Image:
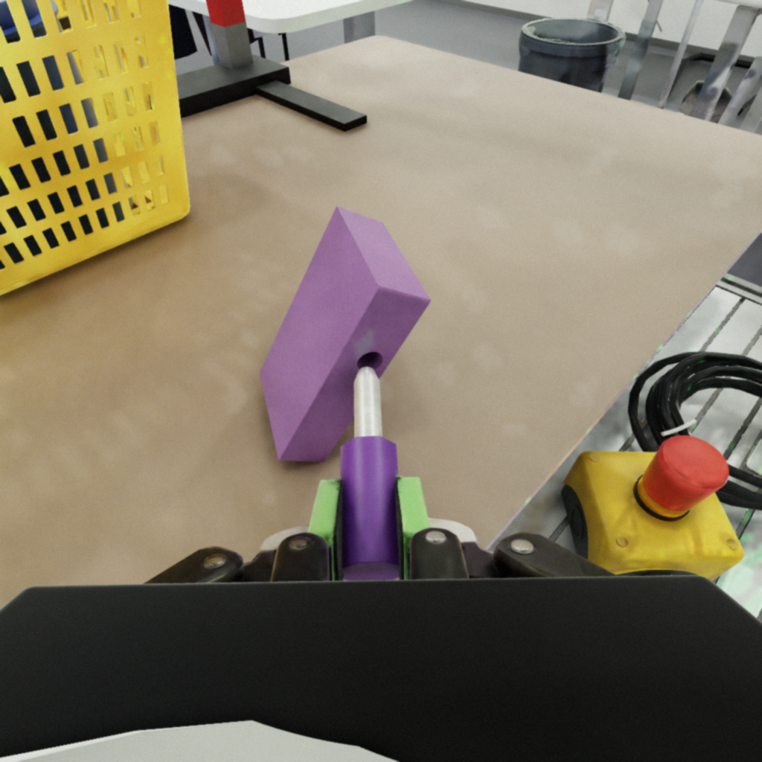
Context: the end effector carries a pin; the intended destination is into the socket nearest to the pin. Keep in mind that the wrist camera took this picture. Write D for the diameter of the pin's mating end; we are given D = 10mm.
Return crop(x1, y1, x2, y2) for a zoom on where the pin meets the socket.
crop(290, 320, 430, 460)
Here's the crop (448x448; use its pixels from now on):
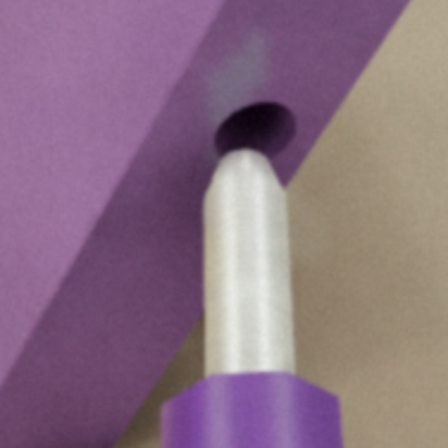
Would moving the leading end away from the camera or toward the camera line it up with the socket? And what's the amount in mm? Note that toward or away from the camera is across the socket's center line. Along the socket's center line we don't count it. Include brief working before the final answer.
Leading end at (244, 164), socket at (255, 134)
Gap along the axis ≈ 6.0 mm
Pushed straight in, it lands at (230, 131)
Its miss has a component of 12.6 px toward the camera
Scale that way ≈ 5.29 px/mm
Offset = 12.6 / 5.29 = 2.4 mm
Answer: 2.4 mm away
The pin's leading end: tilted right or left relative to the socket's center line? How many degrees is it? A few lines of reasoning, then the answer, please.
Leading end at (244, 164)
30 mm back along its center line: (250, 369)
If it were straight, that would be at (322, 352)
The difference has a component of 73.4 px left
At about 8.99 px/mm, that's 73.4 / 8.99 = 8.2 mm
Its rear end leans asin(8.2 / 30) = 16° that way, so its leading end points right
Answer: 16° right
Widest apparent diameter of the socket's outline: 87 px
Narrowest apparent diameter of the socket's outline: 57 px
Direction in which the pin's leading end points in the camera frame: [-0.04, -0.77, 0.63]
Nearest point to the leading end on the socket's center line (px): (269, 167)
